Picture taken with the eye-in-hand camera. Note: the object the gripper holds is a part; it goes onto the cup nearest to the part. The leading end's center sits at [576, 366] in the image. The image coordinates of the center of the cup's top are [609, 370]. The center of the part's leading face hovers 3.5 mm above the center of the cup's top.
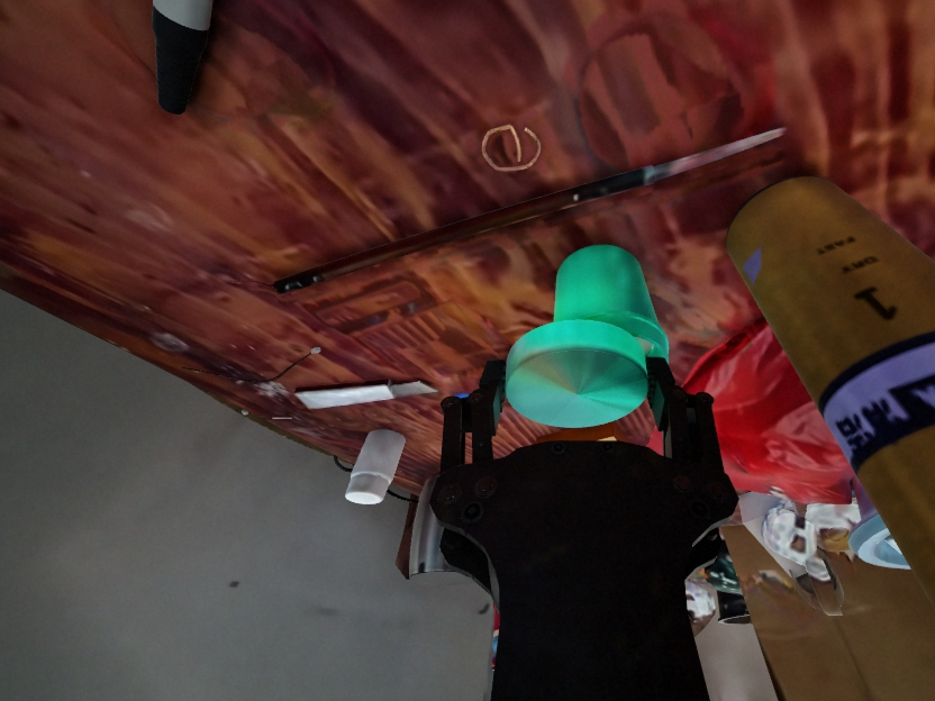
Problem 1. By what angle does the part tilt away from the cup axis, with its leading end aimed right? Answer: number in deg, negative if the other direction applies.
0
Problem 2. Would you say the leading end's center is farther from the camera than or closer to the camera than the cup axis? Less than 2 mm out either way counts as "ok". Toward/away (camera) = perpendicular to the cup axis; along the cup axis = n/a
closer
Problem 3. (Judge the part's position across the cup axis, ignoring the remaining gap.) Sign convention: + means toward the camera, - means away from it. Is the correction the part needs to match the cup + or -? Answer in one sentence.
The correction is -.
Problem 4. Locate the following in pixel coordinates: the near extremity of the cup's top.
[608, 331]
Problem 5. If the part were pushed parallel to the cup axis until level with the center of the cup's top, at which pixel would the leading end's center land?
[575, 360]
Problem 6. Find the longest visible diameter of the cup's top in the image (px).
118
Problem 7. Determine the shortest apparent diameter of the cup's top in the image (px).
69
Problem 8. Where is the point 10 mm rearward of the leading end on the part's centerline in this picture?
[576, 384]
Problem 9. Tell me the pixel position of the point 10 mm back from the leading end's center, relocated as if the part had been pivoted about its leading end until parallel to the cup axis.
[576, 384]
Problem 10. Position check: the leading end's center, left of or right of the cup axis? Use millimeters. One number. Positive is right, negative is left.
-16.4
